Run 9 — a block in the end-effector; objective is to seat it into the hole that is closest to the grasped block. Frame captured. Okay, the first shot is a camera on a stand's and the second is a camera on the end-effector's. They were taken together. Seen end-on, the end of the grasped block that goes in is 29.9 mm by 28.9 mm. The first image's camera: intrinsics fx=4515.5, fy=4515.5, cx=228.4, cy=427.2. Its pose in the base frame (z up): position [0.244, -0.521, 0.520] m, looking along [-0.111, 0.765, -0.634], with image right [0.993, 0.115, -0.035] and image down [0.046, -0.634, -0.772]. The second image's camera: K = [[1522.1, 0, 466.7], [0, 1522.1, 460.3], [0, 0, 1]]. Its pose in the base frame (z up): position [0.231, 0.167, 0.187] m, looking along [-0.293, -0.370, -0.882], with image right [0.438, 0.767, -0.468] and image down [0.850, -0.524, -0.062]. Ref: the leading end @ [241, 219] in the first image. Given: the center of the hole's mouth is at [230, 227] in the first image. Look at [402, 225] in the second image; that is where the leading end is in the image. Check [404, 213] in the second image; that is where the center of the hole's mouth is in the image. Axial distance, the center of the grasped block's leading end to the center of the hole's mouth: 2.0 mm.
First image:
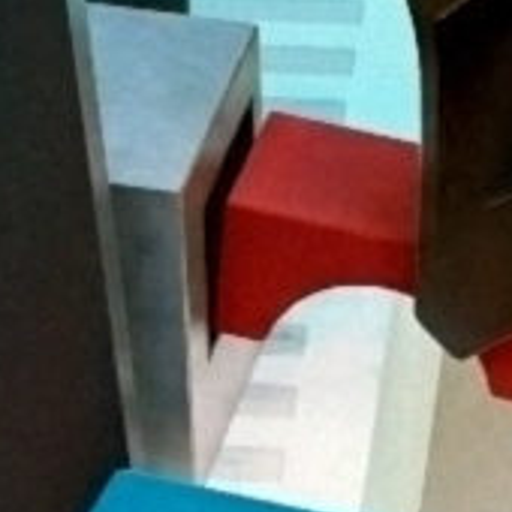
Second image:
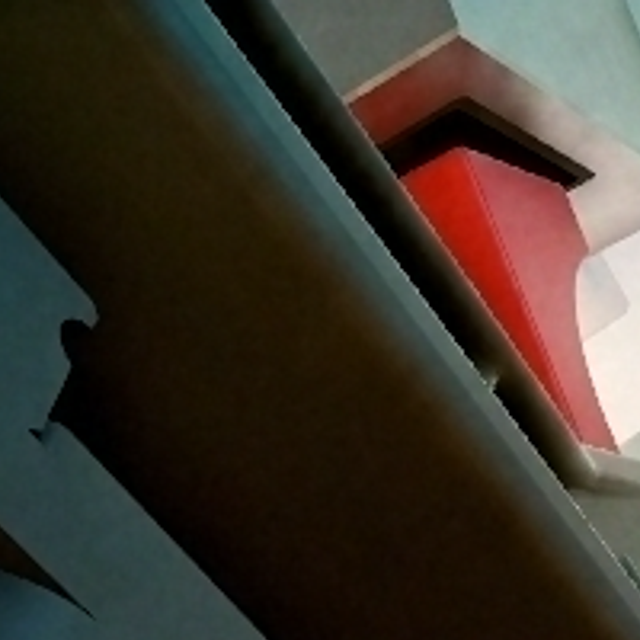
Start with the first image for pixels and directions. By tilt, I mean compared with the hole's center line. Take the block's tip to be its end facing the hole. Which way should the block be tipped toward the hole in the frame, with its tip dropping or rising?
dropping

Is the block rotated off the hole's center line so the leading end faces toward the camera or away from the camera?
toward

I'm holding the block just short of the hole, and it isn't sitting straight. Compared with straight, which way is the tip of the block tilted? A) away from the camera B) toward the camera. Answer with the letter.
B

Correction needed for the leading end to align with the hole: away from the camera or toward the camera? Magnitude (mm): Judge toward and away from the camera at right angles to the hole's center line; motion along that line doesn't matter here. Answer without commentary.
away, 1.1 mm

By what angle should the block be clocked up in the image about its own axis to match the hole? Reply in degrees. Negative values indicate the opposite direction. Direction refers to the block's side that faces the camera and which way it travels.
-0.8

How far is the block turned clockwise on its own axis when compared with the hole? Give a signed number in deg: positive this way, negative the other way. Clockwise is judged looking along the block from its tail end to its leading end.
0.8
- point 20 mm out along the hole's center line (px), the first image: [340, 242]
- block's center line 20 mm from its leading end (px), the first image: [350, 244]
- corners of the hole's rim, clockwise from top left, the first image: [251, 104], [256, 245], [209, 351], [203, 209]
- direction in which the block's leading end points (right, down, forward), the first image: [-0.96, -0.22, 0.16]
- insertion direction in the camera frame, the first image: [-0.97, -0.14, 0.22]
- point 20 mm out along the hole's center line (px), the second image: [461, 374]
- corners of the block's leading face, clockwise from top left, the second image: [225, 272], [459, 141], [564, 182], [356, 292]
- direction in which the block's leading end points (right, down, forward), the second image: [-0.36, -0.92, 0.14]
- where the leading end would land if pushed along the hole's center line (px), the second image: [396, 209]
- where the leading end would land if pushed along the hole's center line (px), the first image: [230, 218]

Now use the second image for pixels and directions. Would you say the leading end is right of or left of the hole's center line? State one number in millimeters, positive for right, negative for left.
-0.7

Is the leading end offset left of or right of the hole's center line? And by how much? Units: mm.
left, 0.7 mm
